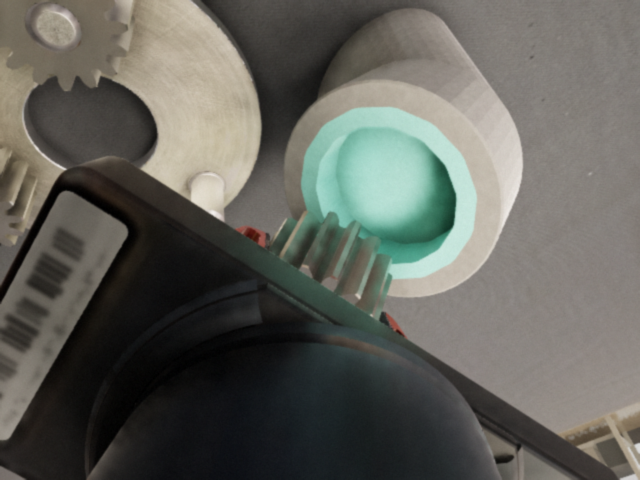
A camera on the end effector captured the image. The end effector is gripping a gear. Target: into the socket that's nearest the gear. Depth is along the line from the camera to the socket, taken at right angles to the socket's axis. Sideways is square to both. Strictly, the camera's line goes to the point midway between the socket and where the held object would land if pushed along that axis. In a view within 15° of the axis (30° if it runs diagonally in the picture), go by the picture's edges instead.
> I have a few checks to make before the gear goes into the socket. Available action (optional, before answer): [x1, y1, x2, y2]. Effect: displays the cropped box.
[150, 70, 470, 390]
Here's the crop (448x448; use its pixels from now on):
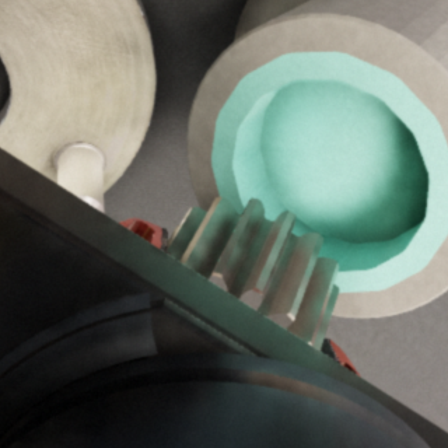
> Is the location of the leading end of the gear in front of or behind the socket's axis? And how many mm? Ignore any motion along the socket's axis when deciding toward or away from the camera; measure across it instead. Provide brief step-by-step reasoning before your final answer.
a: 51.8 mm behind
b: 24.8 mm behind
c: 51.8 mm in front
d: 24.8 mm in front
Leading end at [255, 264], socket at [324, 181]
Gap along the axis ≈ 9.7 mm
Pushed straight in, it lands at [272, 246]
Its miss has a component of 83.4 px away from the viewer
Scale that way ≈ 3.36 px/mm
Offset = 83.4 / 3.36 = 24.8 mm
Answer: b
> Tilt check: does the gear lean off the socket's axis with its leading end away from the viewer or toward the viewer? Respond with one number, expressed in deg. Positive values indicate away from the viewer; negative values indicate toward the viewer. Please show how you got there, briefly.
Leading end at [255, 264]
10 mm back along its center line: [242, 293]
If it were straight, that would be at [236, 284]
The difference has a component of 2.8 px away from the viewer
At about 3.13 px/mm, that's 2.8 / 3.13 = 0.9 mm
Its back end leans asin(0.9 / 10) = 5° that way, so its leading end points toward the viewer
Answer: -5
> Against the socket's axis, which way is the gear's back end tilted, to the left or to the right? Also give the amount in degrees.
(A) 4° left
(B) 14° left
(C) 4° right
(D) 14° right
D
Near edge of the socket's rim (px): [392, 108]
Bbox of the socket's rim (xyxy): [232, 79, 428, 271]
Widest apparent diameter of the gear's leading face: 173 px
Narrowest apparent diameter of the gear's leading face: 117 px
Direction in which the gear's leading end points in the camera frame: [0.32, -0.65, 0.69]
